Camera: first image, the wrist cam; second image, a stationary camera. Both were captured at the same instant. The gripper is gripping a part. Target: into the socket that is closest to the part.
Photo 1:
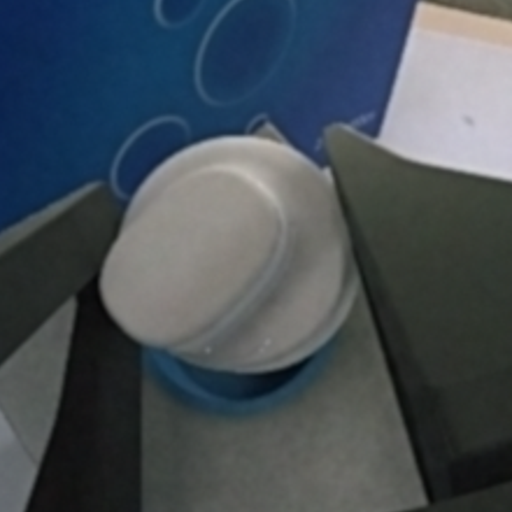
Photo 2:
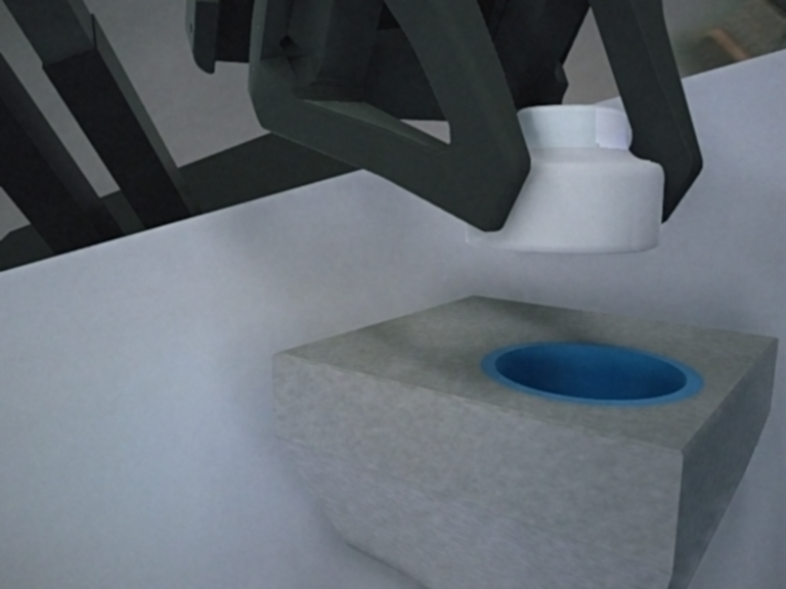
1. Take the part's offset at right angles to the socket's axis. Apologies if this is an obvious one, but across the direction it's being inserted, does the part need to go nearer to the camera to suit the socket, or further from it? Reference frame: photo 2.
further
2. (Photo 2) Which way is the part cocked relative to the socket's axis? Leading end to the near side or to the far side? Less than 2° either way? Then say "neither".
neither
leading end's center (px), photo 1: (250, 265)
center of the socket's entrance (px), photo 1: (231, 308)
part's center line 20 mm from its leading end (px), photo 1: (217, 238)
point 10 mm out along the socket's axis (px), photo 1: (217, 301)
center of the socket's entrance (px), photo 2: (587, 368)
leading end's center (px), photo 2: (559, 245)
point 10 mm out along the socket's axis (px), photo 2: (590, 318)
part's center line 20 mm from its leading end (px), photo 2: (564, 131)
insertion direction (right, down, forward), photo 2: [-0.01, 0.98, 0.19]
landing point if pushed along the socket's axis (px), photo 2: (552, 377)
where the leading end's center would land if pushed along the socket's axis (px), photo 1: (279, 290)
